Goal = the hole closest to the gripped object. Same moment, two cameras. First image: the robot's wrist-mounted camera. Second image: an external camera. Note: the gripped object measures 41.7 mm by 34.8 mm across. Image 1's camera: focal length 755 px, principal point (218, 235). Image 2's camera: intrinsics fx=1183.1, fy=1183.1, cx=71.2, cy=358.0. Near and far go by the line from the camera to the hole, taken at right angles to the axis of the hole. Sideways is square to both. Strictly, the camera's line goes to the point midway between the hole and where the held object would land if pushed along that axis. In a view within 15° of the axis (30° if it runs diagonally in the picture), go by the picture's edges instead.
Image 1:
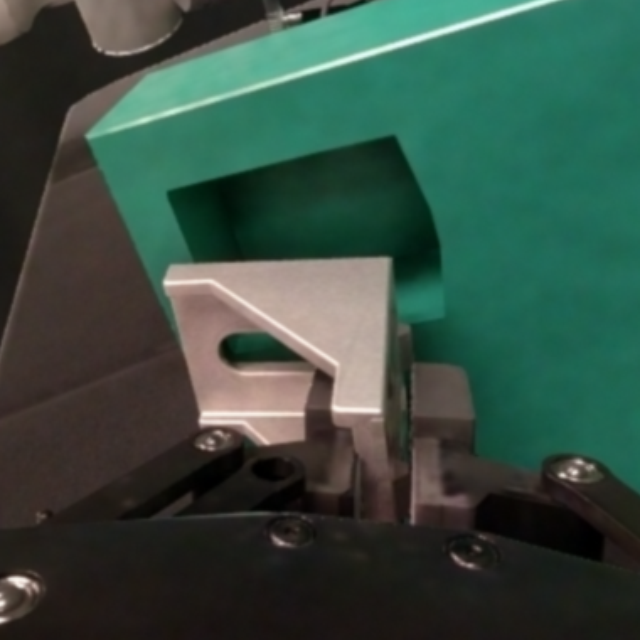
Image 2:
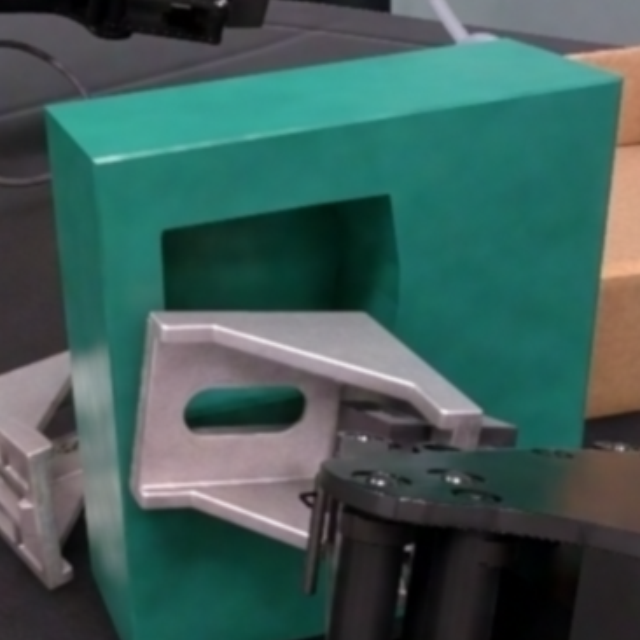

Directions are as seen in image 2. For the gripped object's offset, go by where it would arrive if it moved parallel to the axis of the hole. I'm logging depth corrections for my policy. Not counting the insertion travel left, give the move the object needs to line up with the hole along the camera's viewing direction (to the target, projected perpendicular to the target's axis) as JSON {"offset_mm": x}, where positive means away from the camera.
{"offset_mm": -8}

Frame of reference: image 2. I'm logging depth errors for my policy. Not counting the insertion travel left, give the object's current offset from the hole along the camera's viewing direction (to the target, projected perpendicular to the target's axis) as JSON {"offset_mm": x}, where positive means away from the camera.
{"offset_mm": 8}

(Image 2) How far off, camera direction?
8 mm too far from the camera.

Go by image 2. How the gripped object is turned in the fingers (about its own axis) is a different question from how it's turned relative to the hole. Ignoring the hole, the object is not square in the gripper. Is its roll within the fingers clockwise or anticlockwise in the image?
Anticlockwise

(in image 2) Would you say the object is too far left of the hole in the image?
Yes

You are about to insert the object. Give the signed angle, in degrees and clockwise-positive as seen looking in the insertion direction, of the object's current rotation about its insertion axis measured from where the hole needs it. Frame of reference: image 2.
+9°

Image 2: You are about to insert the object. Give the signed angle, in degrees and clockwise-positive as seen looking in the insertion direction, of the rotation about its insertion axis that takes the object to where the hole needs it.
-9°
